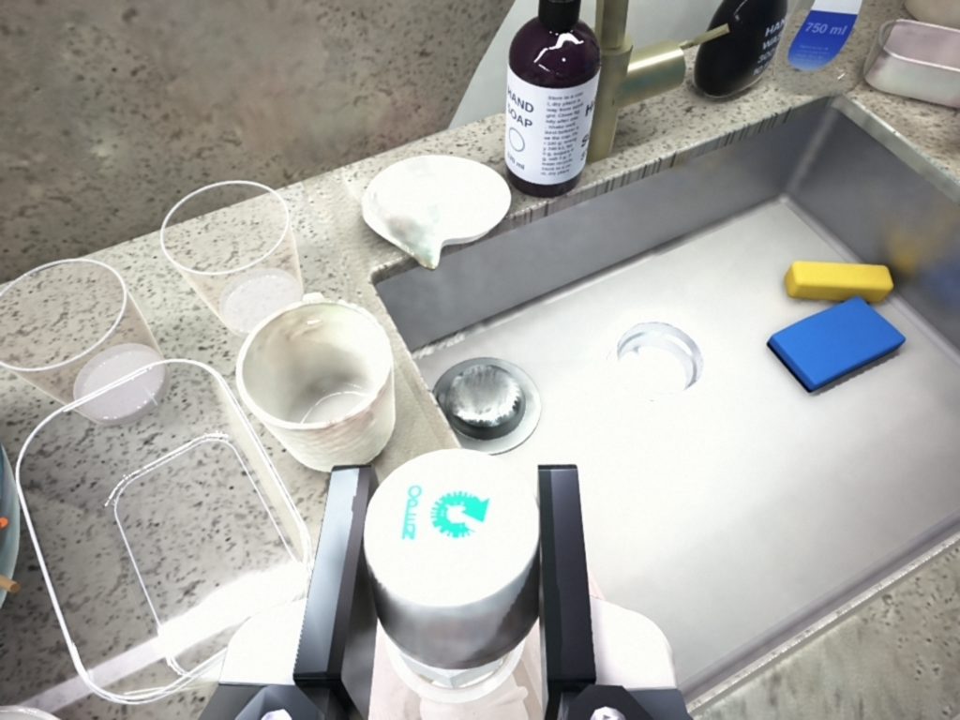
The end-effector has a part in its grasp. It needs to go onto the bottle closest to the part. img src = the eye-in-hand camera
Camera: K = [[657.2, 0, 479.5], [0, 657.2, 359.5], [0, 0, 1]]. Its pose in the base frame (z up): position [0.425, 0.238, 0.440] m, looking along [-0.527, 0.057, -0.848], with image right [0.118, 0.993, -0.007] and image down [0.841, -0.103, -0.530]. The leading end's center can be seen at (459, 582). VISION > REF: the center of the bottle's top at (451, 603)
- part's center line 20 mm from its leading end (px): (453, 529)
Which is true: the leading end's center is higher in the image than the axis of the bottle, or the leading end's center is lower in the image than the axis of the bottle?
higher
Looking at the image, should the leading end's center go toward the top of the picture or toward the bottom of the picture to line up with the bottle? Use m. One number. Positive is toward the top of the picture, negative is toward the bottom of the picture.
-0.002
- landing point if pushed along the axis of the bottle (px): (461, 592)
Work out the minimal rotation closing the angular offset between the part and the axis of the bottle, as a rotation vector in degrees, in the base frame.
[0, 12, 0]
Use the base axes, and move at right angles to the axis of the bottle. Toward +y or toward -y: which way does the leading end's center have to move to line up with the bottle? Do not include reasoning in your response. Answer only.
-y
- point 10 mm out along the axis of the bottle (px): (449, 591)
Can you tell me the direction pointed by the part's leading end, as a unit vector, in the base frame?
[0.21, 0.00, -0.98]
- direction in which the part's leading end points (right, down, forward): [0.03, 0.69, 0.72]
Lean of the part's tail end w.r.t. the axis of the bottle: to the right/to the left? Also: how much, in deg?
left, 1 deg
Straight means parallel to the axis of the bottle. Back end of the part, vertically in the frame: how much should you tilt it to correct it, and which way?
12°, down
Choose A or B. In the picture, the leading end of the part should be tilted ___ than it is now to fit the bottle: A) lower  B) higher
B
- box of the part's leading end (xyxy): [373, 507, 545, 670]
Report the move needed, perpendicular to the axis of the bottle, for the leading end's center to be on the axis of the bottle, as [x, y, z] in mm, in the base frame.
[1.8, -2.1, 0.0]
